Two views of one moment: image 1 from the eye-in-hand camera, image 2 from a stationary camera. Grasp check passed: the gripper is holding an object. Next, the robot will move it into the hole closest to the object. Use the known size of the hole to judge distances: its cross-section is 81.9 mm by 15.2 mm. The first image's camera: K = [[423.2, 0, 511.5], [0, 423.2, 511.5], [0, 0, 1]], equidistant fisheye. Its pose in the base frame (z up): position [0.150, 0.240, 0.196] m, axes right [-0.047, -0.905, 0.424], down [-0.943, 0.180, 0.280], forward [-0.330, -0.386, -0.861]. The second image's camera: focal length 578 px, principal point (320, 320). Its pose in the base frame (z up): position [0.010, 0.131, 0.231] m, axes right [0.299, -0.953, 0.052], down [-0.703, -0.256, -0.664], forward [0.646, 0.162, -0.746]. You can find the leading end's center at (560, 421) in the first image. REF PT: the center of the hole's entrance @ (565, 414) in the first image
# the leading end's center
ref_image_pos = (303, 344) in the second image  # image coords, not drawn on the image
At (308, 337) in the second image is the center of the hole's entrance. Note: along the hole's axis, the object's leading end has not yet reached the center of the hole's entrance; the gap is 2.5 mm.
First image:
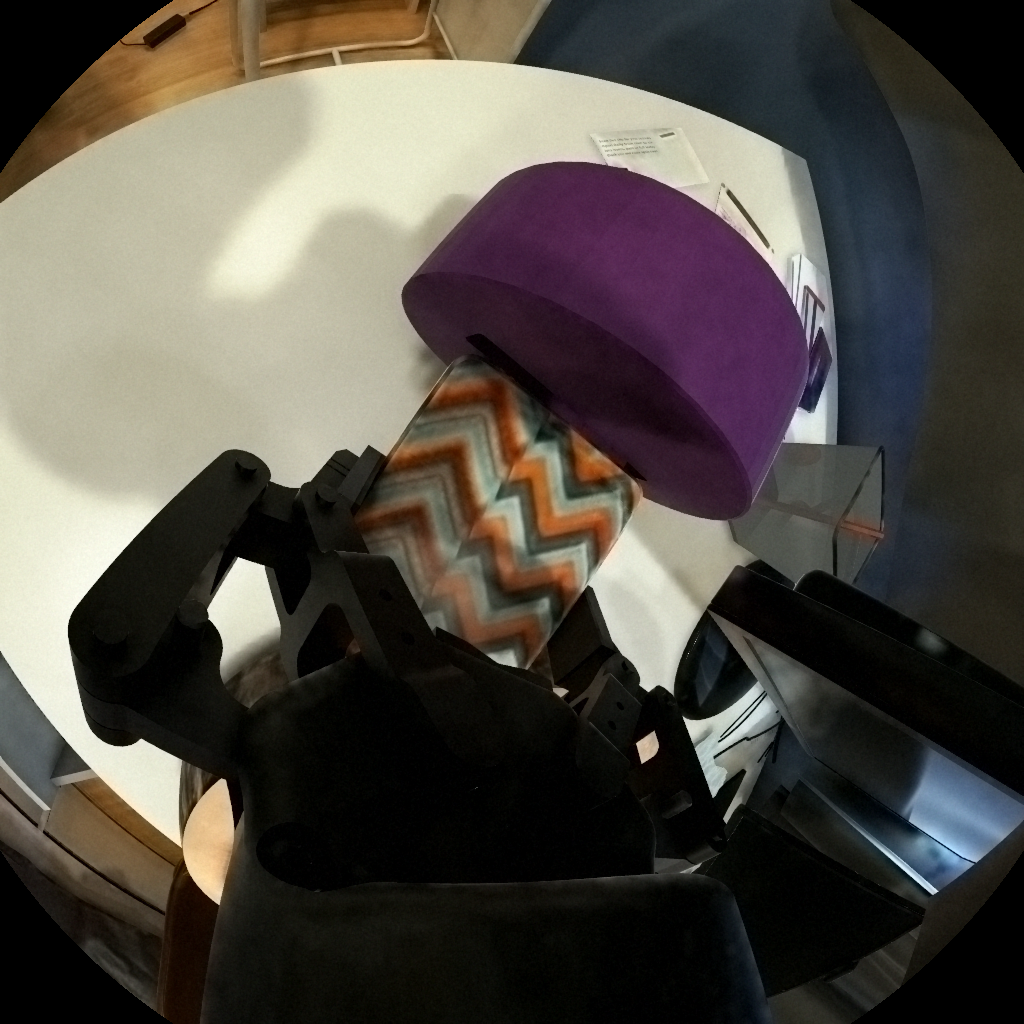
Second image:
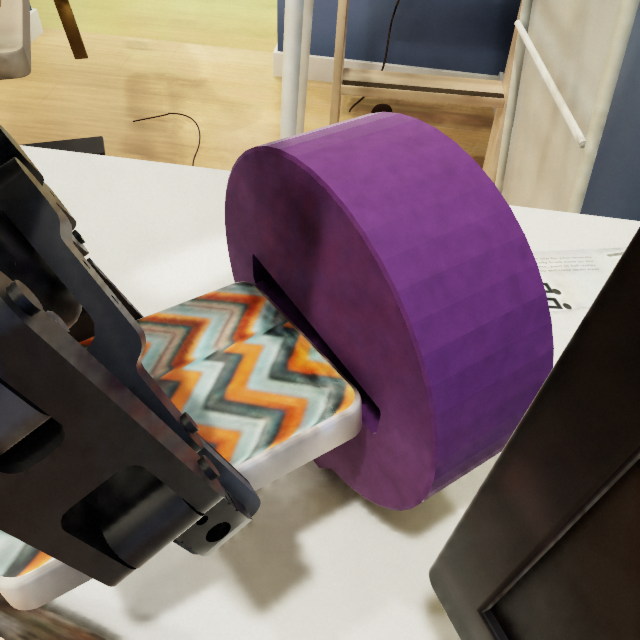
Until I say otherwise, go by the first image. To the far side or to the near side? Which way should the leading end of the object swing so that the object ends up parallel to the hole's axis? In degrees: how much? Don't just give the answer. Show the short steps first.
If it were straight, the object would be seen about 76° from end-on
It's seen about 76° from end-on
Its tail end leans 76 - 76 = 0°
=> 0°
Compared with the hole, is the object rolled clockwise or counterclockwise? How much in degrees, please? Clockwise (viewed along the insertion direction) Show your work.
Across its leading end, its midline runs from (470, 352) to (636, 483)
Matched to the hole, that would run from (476, 349) to (624, 479)
So it's rolled about 11° counterclockwise
=> counterclockwise, 11°
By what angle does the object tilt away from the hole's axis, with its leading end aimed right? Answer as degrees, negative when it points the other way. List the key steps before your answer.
Leading end at (560, 421)
50 mm back along its center line: (476, 546)
If it were straight, that would be at (478, 547)
The difference has a component of 2.2 px left
At about 3.04 px/mm, that's 2.2 / 3.04 = 0.7 mm
Its tail end leans asin(0.7 / 50) = 1° that way, so its leading end points right
=> +1
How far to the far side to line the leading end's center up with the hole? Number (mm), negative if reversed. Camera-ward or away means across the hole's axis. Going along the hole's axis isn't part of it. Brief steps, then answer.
The first image: leading end at (560, 421), hole at (565, 414)
The second image: leading end at (303, 344), hole at (308, 337)
Let g be the gap along the axis, d the offset away from the first image's camera, and s the offset to the right in the first image
s ≈ -0.2 mm
In the first image it looks 2.9 mm out along the axis: 0.97 g + 0.26 d = 2.9
In the second image it looks 1.6 mm across the axis (down is positive): 0.9 d + 0.44 s = 1.6
Solving: g = 2.5 mm, d = 1.9 mm
=> -1.9
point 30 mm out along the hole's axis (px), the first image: (516, 489)
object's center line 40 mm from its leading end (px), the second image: (196, 392)
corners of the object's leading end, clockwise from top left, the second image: (252, 278), (365, 395), (366, 426), (257, 307)
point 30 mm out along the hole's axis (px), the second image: (230, 372)
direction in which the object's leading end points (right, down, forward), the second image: [0.85, -0.37, 0.38]
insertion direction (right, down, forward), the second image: [0.84, -0.37, 0.39]
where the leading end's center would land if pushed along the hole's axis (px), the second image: (309, 341)
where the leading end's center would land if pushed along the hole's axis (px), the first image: (564, 415)
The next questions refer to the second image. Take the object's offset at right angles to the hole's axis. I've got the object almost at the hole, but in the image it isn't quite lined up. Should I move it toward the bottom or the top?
top
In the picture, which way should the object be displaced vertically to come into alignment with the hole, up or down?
Up
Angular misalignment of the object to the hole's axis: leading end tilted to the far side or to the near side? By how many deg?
near side, 1°
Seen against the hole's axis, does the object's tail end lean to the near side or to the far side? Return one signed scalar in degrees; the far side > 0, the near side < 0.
+1
